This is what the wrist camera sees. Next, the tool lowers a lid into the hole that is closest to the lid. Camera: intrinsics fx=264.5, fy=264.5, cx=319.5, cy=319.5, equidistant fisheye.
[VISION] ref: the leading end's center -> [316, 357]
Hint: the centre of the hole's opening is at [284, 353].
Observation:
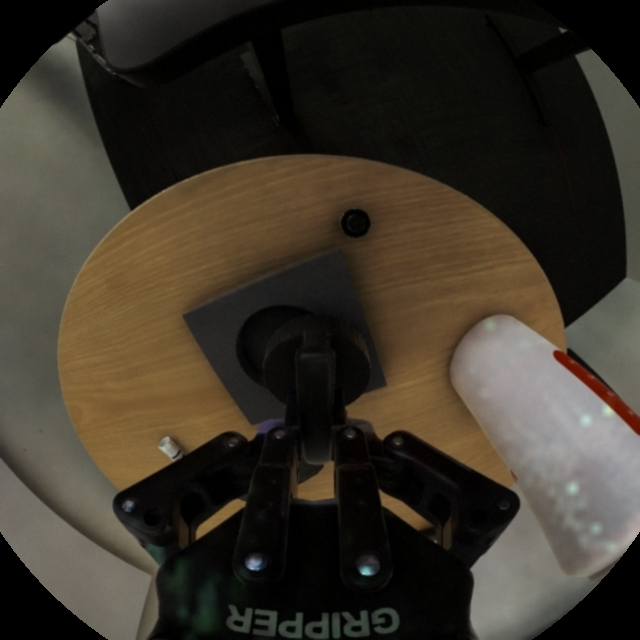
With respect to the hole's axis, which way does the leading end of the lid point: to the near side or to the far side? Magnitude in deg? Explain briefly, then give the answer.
If it were straight, the lid would be seen about 31° from end-on
It's seen about 38° from end-on
Its back end leans 38 - 31 = 7° to the far side, so its leading end points to the near side
So: near side, 7°
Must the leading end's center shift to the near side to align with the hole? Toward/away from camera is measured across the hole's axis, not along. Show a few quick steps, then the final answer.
Leading end at [316, 357], hole at [284, 353]
Gap along the axis ≈ 7.7 mm
Pushed straight in, it lands at [316, 351]
Its miss has a component of 4.3 px to the near side
Scale that way ≈ 1.22 px/mm
Offset = 4.3 / 1.22 = 3.5 mm
So: no
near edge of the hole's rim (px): [288, 305]
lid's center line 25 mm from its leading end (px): [316, 382]
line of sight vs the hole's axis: 30°
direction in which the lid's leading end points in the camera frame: [-0.01, -0.50, 0.86]
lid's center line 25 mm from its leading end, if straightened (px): [317, 378]
